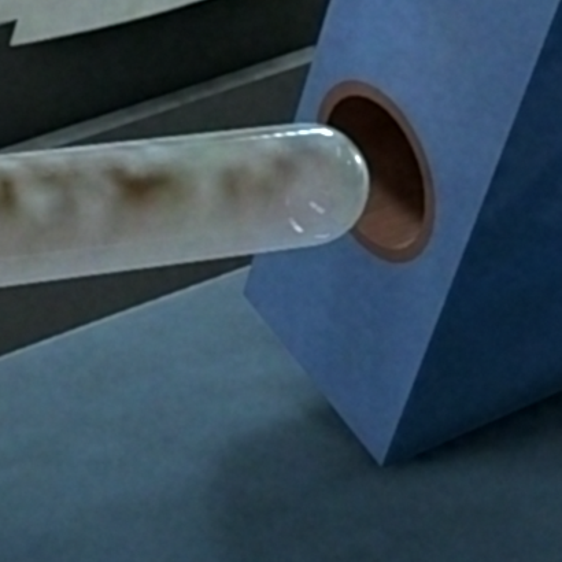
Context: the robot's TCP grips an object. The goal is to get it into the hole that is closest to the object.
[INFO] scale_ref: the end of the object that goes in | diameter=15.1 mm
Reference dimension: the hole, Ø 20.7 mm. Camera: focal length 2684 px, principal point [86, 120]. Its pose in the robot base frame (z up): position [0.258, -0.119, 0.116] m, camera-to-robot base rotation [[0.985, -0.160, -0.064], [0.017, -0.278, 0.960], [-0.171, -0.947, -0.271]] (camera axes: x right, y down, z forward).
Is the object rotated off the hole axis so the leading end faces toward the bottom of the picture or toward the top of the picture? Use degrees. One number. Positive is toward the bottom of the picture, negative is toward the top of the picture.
11
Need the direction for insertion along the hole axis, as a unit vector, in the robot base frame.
[0.84, 0.54, 0.00]
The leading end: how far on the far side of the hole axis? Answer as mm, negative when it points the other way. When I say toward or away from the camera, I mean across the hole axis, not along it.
-5.2
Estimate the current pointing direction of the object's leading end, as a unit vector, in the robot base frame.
[0.84, 0.50, -0.20]
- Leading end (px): [357, 178]
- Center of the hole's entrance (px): [373, 172]
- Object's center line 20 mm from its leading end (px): [222, 194]
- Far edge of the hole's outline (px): [332, 187]
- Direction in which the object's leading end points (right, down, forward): [0.87, -0.09, 0.48]
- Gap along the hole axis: 6.1 mm
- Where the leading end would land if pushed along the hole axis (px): [395, 164]
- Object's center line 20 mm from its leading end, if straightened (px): [228, 226]
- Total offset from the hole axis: 5.2 mm
